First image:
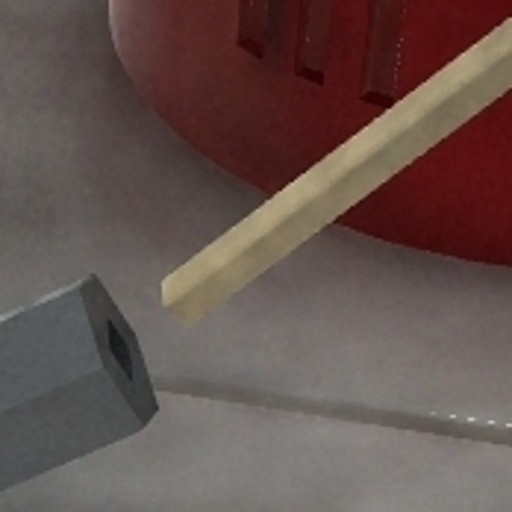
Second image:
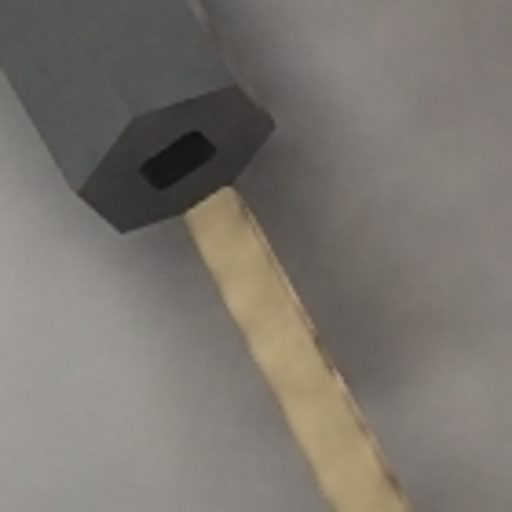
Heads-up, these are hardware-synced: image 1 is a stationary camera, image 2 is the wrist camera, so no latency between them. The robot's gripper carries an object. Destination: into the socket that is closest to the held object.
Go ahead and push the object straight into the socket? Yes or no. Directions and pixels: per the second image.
No. Tilt the object's rear end 2 degrees to the right and 15 degrees away from the viewer, pivoting on its leading end. Shift the object 0.2 cm away from the viewer. Then slide it straight in.
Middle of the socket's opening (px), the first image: (120, 350)
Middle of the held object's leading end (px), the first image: (175, 304)
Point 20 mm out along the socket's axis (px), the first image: (308, 267)
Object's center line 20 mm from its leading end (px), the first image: (337, 182)
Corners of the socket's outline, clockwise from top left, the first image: (106, 314), (130, 349), (133, 385), (109, 350)
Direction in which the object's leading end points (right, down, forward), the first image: [-0.76, 0.56, 0.32]
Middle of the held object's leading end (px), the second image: (216, 214)
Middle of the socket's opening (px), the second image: (177, 160)
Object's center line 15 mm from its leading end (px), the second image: (286, 346)
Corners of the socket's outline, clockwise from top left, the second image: (134, 169), (195, 126), (220, 152), (160, 193)
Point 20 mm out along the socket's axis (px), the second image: (299, 362)
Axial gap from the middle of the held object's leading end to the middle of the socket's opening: 0.7 cm
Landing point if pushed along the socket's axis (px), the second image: (175, 146)
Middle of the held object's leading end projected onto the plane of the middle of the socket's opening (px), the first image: (110, 332)
